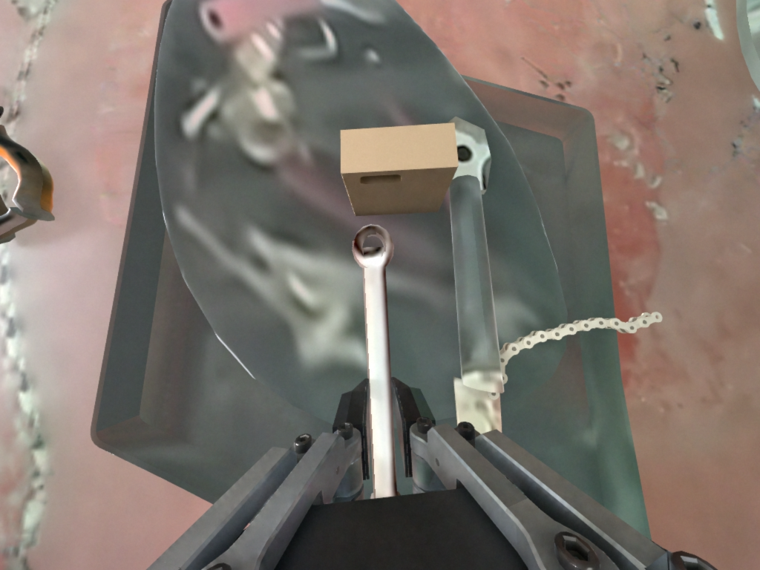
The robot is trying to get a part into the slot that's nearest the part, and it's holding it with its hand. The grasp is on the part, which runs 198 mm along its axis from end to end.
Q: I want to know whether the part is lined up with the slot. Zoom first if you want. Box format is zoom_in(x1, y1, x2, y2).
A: zoom_in(230, 140, 510, 420)
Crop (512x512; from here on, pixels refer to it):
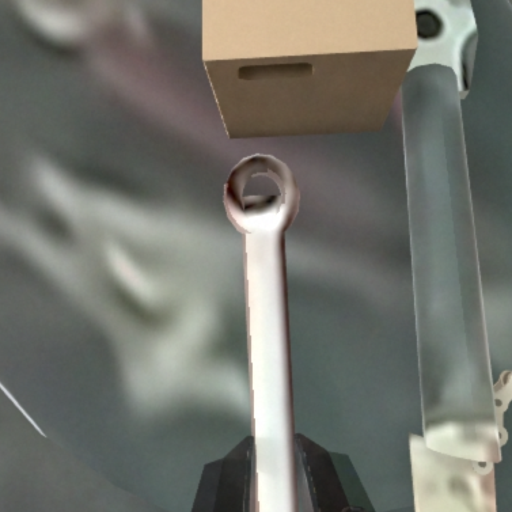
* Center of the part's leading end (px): [258, 153]
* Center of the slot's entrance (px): [275, 71]
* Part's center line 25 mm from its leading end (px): [262, 226]
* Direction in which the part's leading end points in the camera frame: [-0.05, -1.00, 0.01]
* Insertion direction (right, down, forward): [-0.03, -0.99, 0.16]
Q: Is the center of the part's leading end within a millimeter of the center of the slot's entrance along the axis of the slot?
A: No
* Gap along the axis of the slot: 29.2 mm
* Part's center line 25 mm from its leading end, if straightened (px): [260, 224]
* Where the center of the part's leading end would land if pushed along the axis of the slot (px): [256, 75]
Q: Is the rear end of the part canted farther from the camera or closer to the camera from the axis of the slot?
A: Farther
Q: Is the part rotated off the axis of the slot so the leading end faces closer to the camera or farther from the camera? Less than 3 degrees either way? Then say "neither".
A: Closer
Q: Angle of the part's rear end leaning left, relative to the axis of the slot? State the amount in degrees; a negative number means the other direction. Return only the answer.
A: -1.0
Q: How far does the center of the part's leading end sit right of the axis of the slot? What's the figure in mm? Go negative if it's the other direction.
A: -6.6
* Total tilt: 8.6 degrees
